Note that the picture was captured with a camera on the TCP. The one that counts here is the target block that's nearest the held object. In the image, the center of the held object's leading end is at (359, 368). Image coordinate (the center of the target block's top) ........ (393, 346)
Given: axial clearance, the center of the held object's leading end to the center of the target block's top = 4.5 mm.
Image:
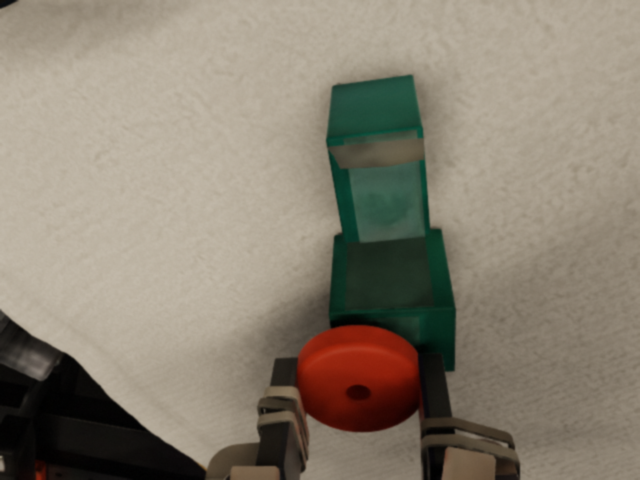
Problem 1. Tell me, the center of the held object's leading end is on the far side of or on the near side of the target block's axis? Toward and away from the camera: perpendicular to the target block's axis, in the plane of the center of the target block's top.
Far side
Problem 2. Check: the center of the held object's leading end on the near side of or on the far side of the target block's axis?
Far side
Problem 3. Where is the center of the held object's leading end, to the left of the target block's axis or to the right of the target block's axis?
Left
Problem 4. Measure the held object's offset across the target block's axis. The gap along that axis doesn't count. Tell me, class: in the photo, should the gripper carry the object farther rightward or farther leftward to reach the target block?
It should carry it farther rightward.
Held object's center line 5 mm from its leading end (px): (358, 381)
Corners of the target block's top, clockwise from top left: (328, 316), (455, 310), (454, 375), (338, 379)
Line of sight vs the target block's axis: 46 deg
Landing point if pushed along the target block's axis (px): (359, 356)
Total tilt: 1 deg
